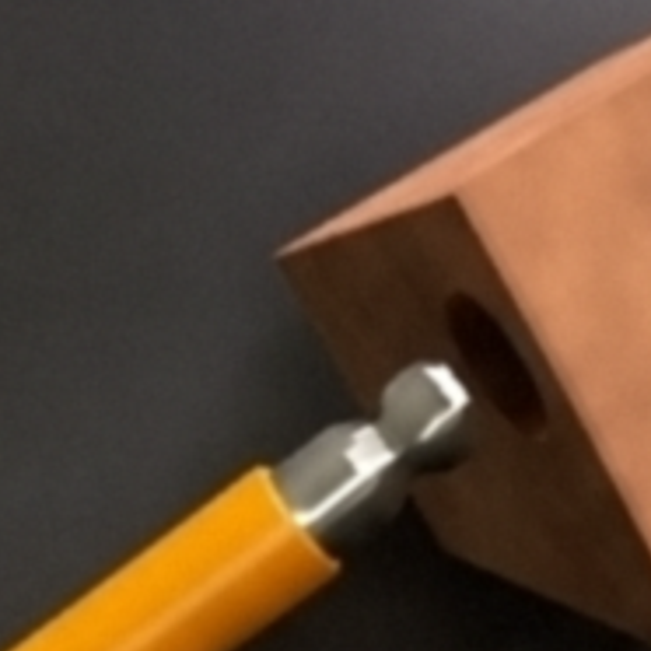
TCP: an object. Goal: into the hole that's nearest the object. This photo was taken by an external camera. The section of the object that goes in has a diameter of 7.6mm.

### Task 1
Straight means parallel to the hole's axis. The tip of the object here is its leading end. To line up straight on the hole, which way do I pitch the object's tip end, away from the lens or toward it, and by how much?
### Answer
Away from the lens, 14°

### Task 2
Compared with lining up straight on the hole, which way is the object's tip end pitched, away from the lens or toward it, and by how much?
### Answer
Toward the lens, 14°

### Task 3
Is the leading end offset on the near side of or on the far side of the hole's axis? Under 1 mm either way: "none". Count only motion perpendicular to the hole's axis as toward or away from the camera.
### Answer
near side

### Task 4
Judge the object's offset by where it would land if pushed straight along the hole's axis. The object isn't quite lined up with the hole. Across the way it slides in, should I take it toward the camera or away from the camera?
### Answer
away

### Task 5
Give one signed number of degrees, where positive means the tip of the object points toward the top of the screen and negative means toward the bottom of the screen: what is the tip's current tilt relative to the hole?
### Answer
5

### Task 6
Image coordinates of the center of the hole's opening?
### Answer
(495, 365)

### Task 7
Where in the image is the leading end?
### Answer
(465, 391)

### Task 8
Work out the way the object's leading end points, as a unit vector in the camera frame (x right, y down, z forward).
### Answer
[0.79, -0.61, -0.09]

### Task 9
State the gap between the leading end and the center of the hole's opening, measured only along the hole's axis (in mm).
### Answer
3.3

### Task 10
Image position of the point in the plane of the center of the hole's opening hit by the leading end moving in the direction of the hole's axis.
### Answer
(513, 360)

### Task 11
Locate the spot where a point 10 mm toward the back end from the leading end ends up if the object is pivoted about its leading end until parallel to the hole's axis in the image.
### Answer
(316, 486)

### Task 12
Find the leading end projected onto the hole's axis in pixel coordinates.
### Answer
(449, 395)

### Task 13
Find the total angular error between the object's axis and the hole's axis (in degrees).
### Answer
15
